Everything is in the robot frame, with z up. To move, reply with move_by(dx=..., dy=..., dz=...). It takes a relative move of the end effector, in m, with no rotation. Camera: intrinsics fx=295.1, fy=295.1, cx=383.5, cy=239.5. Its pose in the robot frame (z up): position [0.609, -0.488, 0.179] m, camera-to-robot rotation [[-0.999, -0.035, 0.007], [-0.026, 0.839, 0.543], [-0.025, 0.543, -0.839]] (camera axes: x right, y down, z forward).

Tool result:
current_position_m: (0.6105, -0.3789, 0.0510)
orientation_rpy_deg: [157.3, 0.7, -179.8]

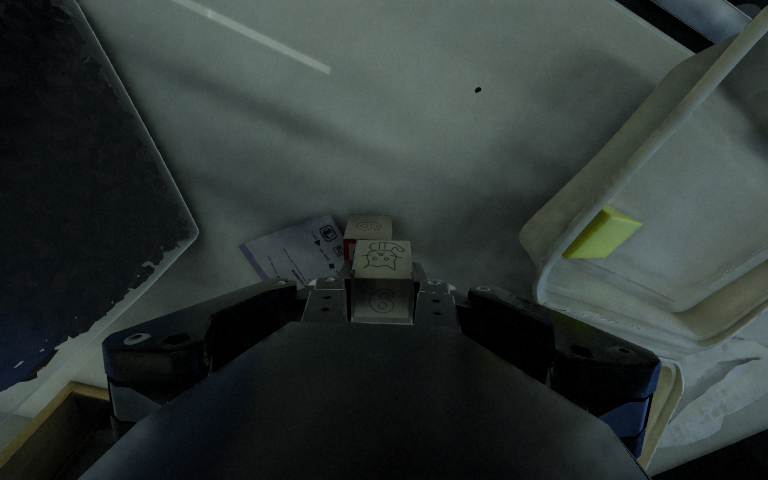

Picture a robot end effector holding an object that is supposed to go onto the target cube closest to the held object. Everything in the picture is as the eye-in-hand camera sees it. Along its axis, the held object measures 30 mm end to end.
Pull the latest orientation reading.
[157.3, 0.7, -179.8]
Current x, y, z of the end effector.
(0.6105, -0.3789, 0.0510)
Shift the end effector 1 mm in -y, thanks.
move_by(dx=0.0000, dy=-0.0010, dz=0.0000)
